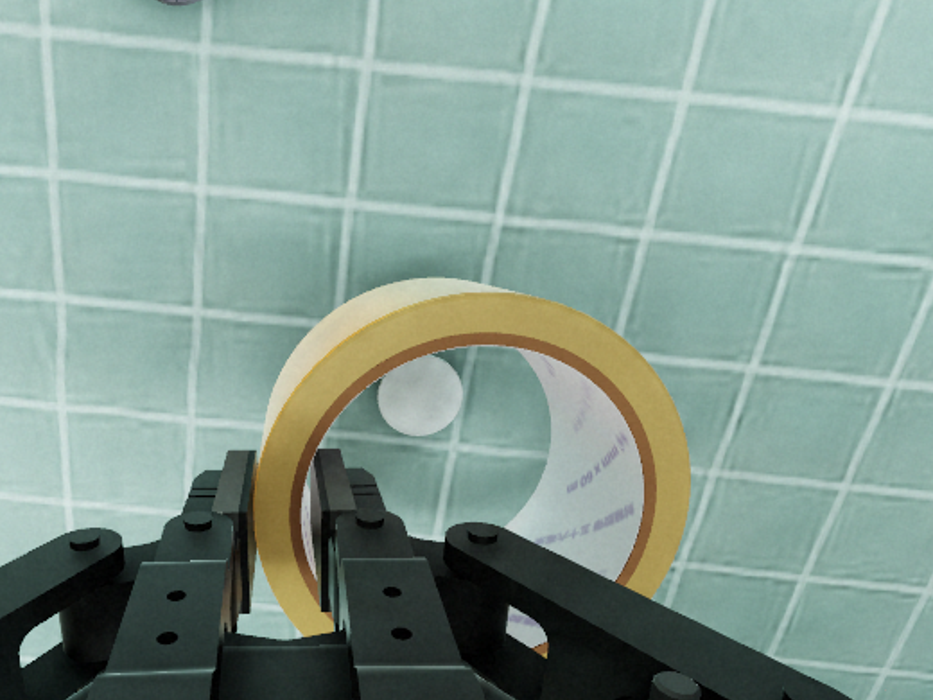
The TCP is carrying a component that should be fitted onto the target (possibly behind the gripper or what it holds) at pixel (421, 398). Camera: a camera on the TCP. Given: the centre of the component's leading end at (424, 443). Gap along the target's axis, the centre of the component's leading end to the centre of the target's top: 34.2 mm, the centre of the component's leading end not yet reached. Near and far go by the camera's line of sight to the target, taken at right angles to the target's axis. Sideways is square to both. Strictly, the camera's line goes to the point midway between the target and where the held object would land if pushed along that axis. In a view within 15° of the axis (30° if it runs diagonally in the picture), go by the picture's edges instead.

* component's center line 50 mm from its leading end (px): (467, 508)
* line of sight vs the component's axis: 20.0°
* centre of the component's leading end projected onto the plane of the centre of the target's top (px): (410, 405)
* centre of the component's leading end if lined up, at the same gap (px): (438, 435)
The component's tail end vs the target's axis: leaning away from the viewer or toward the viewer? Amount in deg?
toward, 3.8°
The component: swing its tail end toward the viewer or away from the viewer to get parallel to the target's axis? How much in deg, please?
away, 3.8°
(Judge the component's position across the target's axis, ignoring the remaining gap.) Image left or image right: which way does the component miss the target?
Image left
